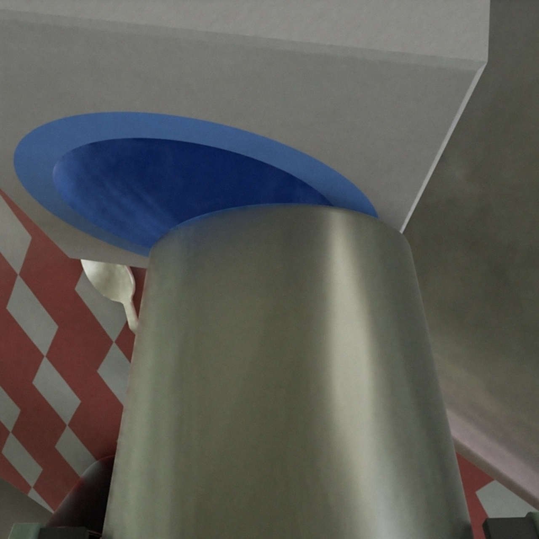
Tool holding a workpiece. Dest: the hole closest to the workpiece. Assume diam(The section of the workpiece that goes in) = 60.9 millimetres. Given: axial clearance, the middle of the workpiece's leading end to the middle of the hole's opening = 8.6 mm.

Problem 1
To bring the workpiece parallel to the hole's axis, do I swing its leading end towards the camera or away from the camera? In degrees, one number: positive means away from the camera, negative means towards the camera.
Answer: -4
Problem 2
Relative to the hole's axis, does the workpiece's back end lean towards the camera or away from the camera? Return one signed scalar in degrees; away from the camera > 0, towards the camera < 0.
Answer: -4
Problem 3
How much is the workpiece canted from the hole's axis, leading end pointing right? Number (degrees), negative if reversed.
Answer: -9
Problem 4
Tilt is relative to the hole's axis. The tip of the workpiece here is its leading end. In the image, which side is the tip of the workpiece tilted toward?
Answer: Left
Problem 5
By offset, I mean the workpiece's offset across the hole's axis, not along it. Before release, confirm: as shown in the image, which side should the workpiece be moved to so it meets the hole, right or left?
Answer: Left
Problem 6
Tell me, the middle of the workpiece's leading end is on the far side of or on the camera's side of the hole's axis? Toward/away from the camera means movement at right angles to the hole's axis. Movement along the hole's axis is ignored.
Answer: camera's side
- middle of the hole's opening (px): (200, 215)
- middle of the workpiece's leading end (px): (279, 262)
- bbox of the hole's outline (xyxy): [53, 137, 342, 266]
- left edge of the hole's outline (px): (56, 189)
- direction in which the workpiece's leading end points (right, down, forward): [-0.02, -0.93, 0.37]
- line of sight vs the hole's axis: 68 degrees
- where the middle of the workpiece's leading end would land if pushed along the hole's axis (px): (285, 225)
